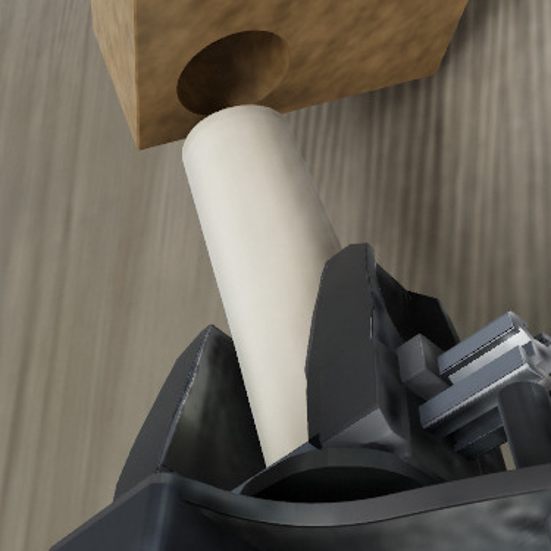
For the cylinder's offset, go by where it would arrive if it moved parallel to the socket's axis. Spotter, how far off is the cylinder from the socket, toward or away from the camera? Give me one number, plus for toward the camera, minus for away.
-10 mm

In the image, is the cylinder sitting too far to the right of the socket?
No

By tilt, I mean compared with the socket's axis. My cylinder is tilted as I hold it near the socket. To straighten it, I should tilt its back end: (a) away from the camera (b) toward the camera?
a

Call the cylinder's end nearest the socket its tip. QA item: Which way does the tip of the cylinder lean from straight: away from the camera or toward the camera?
The tip leans 9° away from the camera.

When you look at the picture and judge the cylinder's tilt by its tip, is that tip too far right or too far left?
The tip is too far right.
